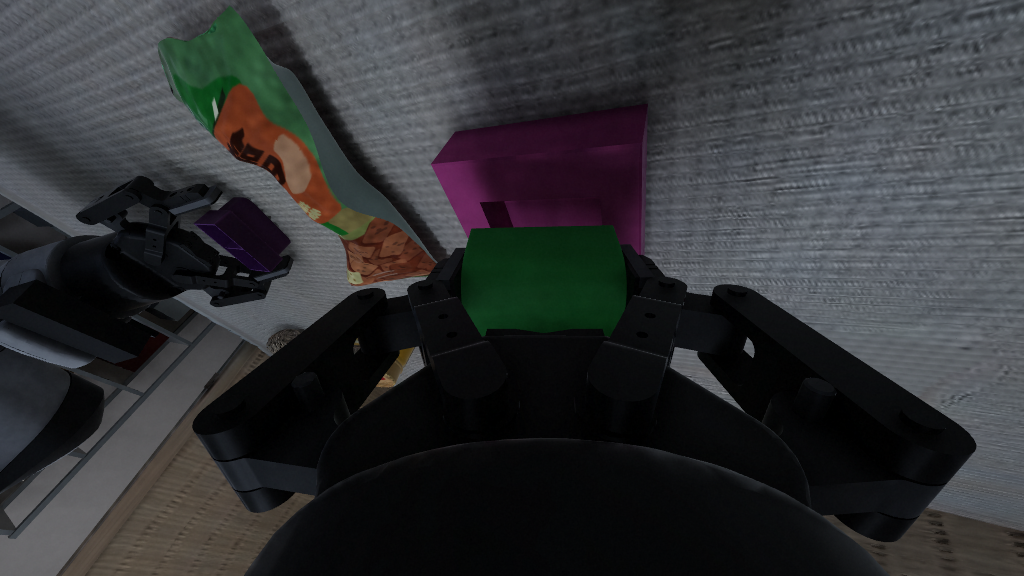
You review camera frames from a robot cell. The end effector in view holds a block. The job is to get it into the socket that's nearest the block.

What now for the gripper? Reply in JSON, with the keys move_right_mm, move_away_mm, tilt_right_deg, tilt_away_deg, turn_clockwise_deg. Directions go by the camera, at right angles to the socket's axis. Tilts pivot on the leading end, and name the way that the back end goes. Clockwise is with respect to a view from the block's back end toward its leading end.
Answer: {"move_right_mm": -2.9, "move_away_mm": 9.9, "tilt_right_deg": -12, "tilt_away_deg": 16, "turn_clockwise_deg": -11}
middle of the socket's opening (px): (547, 245)
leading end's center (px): (541, 281)
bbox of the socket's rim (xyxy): [479, 196, 608, 283]
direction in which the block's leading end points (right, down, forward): [0.05, -0.65, 0.76]
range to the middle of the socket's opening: 19.8 cm
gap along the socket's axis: 33.8 mm
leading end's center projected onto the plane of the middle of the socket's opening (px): (555, 235)
